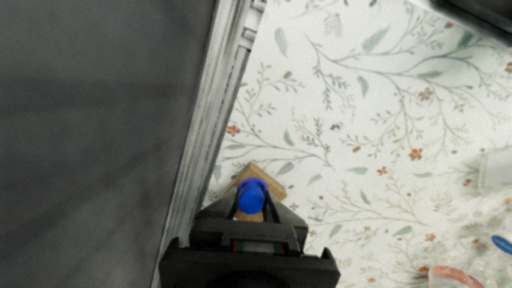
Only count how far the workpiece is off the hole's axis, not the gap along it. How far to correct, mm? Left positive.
-2.5 mm
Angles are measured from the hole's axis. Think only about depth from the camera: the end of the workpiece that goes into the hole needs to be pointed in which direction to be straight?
Toward the camera
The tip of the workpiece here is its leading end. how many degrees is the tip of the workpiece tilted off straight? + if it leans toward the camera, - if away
-6°
